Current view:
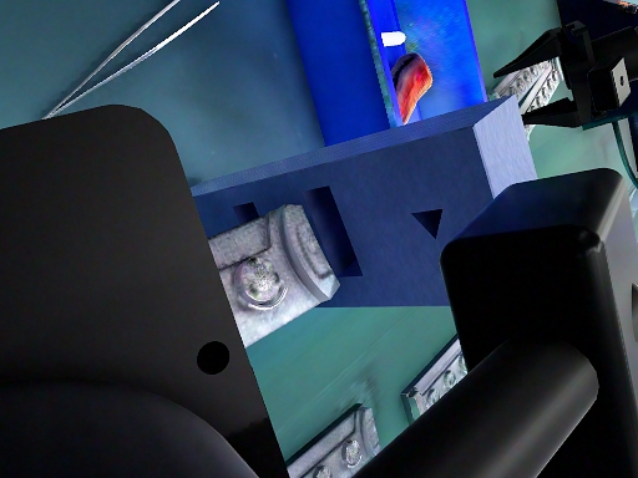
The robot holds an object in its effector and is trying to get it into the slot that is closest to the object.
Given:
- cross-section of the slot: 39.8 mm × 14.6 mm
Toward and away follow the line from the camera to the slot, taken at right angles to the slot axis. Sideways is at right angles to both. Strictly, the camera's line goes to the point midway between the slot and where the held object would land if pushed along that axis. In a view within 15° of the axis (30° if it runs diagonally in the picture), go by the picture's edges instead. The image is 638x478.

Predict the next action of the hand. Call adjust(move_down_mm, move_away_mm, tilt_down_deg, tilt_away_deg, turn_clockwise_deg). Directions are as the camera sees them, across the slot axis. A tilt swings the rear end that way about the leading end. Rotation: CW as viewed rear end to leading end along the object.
adjust(0.2, -0.2, 9, -5, 14)
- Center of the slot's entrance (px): (332, 233)
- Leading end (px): (311, 249)
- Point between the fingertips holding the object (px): (31, 382)
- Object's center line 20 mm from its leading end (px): (272, 269)
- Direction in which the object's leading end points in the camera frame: [0.70, -0.34, 0.63]
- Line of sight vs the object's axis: 52°
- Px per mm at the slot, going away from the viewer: 1.8
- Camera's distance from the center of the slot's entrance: 21.6 cm
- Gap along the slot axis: 14.7 mm
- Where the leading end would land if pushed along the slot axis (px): (332, 233)
